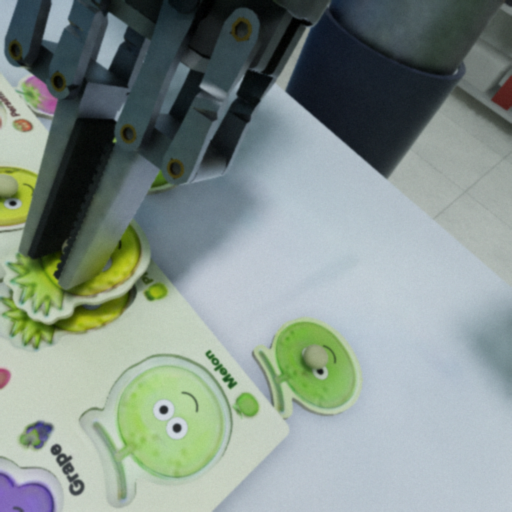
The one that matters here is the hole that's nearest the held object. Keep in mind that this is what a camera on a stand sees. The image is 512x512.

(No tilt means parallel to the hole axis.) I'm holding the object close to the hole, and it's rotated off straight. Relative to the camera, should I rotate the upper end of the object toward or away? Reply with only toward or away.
away

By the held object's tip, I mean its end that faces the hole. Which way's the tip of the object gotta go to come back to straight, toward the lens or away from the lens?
Toward

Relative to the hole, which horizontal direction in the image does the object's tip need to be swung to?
Left

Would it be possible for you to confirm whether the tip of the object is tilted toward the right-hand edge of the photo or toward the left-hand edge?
It is tilted toward the right-hand edge.

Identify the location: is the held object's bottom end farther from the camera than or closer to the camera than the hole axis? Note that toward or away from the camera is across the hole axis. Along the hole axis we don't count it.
Farther

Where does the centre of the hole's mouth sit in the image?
(65, 291)

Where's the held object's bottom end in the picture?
(80, 261)

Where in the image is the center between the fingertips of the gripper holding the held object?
(63, 257)

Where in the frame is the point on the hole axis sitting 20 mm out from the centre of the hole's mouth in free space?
(64, 266)

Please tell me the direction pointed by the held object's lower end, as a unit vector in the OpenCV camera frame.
[-0.20, 0.46, 0.86]

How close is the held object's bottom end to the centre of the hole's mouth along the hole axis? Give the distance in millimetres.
14 mm

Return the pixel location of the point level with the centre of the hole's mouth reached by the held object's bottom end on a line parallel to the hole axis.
(80, 279)

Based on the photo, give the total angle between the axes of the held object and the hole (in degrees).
13°
